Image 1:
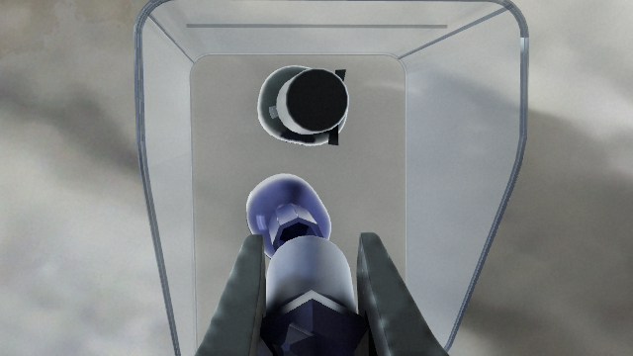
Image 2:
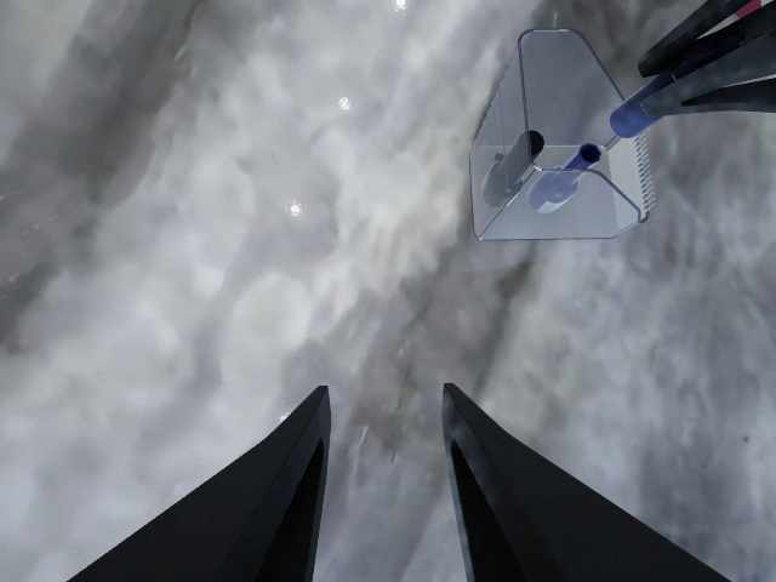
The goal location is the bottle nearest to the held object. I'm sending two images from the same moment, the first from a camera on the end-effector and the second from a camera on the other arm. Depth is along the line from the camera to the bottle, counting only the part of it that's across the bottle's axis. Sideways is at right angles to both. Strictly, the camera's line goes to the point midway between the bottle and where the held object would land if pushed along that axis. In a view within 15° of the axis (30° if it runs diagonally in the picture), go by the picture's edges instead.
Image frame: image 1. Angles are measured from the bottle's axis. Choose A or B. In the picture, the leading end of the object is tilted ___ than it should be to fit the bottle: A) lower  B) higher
B

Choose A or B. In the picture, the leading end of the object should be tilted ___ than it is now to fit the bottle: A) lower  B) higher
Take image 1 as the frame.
A

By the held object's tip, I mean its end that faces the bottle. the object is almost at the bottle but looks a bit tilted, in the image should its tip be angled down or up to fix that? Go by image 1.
its tip should be angled down.

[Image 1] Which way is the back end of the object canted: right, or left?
It's canted left.

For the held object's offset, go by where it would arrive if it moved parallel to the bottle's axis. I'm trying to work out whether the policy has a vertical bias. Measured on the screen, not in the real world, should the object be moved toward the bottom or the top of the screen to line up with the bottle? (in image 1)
Top

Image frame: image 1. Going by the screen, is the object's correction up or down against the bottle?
The correction is up on the screen.

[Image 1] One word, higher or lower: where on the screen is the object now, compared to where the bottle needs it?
lower
